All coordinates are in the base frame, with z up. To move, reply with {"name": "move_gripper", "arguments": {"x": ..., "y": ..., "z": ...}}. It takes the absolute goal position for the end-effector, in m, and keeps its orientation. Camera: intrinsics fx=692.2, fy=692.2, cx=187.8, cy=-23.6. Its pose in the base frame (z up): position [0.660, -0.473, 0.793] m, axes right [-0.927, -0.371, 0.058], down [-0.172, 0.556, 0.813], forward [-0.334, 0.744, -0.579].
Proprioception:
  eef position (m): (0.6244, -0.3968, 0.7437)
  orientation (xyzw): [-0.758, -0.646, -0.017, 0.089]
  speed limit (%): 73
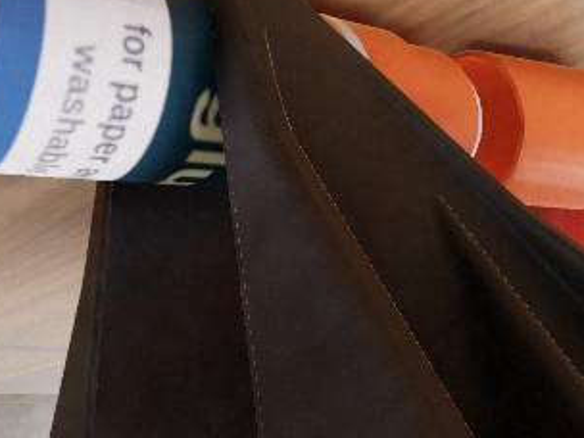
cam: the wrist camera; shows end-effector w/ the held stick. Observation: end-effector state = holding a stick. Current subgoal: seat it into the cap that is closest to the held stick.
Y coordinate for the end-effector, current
-0.3968
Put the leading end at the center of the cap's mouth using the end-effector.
{"name": "move_gripper", "arguments": {"x": 0.6144, "y": -0.3945, "z": 0.7422}}
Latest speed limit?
73%
